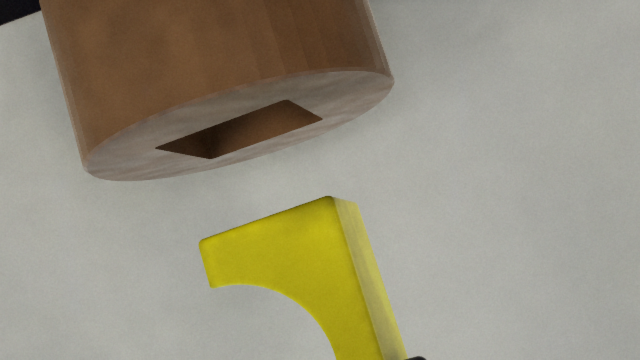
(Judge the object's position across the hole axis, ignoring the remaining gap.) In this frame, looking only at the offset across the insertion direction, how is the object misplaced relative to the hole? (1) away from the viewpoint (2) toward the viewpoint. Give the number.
2
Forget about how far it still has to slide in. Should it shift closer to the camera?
No
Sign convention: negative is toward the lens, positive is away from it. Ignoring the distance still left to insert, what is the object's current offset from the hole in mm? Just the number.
-11.4
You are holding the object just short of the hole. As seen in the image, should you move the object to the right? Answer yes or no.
No
